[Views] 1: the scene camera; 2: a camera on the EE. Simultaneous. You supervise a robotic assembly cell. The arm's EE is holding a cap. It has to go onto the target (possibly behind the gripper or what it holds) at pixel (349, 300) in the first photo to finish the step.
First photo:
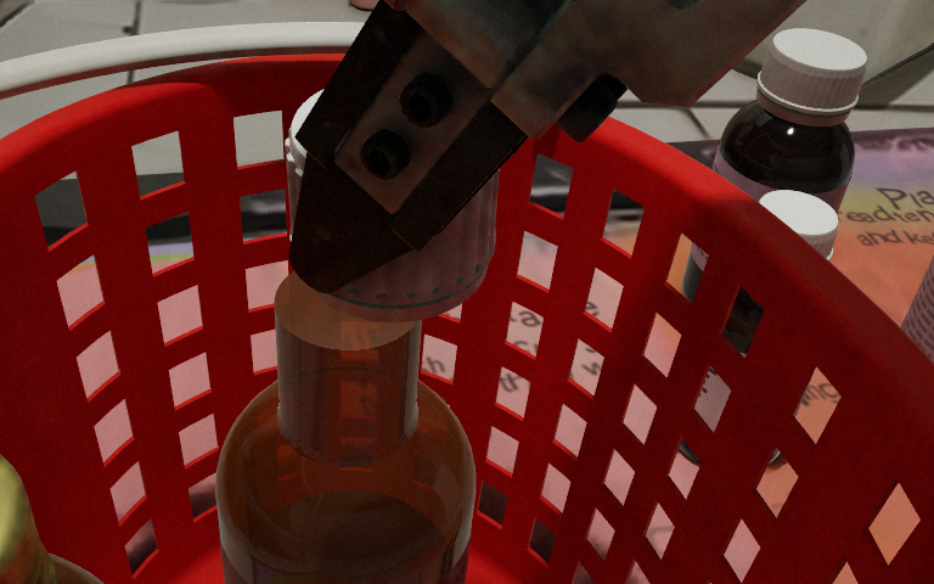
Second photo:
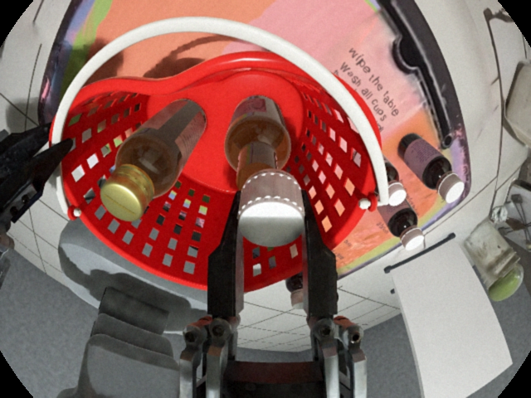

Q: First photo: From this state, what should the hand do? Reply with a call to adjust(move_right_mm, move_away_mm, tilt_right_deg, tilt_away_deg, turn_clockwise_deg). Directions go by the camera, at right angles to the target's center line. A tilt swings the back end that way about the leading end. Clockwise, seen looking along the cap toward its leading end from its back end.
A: adjust(-7.0, -4.1, 2, 3, 0)

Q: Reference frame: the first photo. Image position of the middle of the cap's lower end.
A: (393, 258)

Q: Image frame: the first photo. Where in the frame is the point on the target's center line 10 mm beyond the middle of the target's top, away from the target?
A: (349, 251)

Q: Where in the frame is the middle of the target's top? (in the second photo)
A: (257, 181)

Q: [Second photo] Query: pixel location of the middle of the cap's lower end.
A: (271, 192)

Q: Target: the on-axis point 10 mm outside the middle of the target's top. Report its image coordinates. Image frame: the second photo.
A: (257, 192)

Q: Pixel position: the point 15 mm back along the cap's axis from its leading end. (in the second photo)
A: (271, 211)

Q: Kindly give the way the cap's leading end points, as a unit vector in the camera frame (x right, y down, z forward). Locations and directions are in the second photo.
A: [0.03, -0.64, 0.77]

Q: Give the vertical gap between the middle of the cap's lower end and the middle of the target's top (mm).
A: 5.6 mm

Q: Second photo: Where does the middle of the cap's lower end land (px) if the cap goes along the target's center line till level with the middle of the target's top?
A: (270, 186)

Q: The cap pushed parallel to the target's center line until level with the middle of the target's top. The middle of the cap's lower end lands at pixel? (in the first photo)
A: (392, 285)

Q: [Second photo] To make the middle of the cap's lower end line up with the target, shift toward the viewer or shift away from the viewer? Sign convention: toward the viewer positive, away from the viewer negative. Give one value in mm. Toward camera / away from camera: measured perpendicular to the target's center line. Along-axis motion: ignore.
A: 3.7

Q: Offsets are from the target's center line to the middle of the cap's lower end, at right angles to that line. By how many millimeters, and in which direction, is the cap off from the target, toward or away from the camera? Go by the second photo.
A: 3.7 mm away from the camera
